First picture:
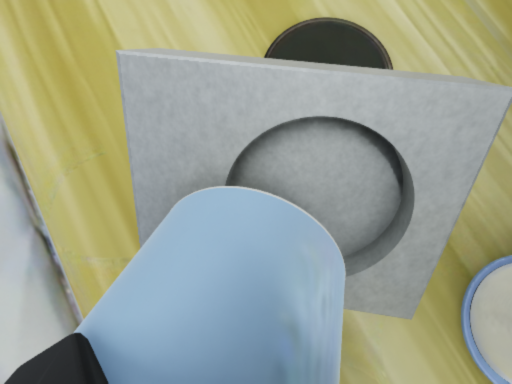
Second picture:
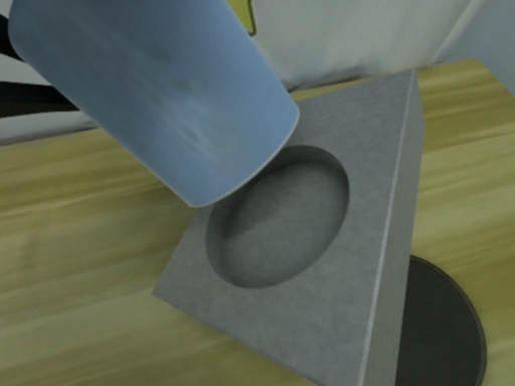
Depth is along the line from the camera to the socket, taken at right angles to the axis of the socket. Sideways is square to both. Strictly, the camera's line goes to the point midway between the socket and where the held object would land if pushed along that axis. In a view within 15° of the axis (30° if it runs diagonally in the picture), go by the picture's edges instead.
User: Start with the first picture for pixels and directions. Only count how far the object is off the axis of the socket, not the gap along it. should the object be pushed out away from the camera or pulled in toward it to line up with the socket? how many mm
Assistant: pulled in toward the camera, 20.7 mm

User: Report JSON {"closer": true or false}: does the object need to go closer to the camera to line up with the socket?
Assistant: {"closer": true}

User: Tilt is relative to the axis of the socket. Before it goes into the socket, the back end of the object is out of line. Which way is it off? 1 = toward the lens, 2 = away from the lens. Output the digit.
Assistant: 2

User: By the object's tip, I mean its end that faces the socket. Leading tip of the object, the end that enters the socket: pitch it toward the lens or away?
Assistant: Away

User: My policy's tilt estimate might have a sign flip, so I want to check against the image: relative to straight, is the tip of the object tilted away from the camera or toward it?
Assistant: The tip is tilted toward the camera.

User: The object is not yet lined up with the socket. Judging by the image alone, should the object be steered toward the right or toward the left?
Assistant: Toward the right

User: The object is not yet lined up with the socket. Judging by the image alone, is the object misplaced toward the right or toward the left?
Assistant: Toward the left

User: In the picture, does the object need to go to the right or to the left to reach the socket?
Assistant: It needs to go to the right.

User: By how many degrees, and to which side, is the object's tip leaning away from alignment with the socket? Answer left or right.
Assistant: 7.8 degrees, right
